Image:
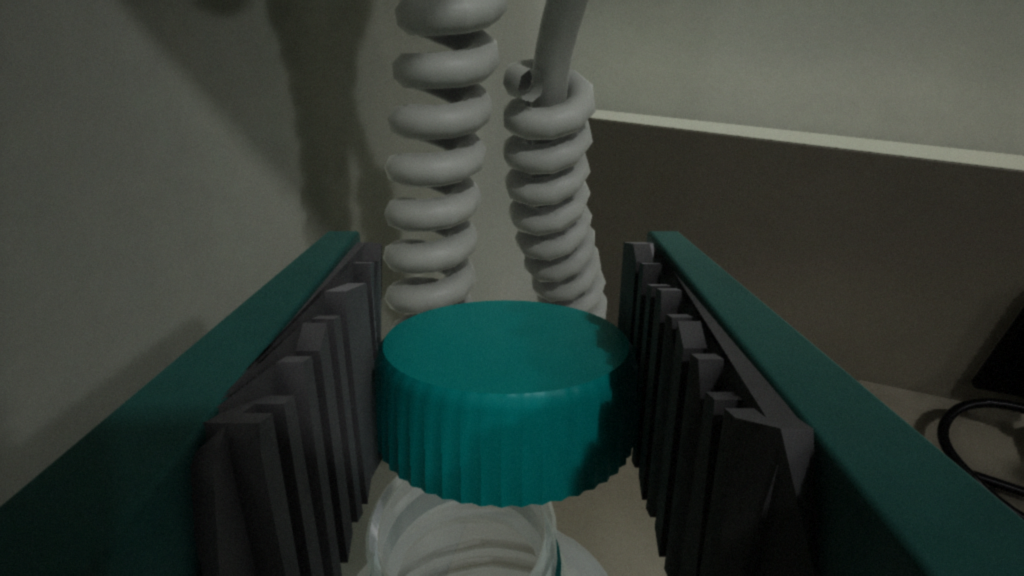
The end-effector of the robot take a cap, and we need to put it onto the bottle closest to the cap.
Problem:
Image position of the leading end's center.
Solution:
[505, 426]
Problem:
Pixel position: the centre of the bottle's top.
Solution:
[461, 524]
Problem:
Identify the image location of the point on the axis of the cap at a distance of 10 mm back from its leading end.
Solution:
[506, 353]
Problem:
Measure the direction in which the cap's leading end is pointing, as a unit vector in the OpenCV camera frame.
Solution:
[-0.01, 0.96, 0.29]
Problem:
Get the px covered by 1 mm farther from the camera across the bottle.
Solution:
6.4
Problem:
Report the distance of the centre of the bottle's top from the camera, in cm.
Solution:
9.4 cm
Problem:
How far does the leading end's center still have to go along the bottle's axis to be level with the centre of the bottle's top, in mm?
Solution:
20.4 mm
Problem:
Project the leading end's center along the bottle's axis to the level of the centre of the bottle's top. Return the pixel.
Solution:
[508, 512]
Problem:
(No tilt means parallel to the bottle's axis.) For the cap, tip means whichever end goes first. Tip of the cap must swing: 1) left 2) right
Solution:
2
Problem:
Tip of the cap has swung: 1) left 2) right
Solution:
1
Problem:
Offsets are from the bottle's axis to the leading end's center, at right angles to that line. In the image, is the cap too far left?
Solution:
No
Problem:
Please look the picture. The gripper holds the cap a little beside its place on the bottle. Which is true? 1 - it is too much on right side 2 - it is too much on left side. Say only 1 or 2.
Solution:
1
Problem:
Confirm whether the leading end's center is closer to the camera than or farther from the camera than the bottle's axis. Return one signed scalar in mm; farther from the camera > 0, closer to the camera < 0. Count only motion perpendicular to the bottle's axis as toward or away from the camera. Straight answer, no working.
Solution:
1.0
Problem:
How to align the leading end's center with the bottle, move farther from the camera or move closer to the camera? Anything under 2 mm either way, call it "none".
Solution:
none
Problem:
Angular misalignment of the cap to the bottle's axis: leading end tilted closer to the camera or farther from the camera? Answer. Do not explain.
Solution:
closer
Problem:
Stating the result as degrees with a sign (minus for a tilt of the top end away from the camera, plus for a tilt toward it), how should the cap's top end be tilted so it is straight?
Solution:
+22°
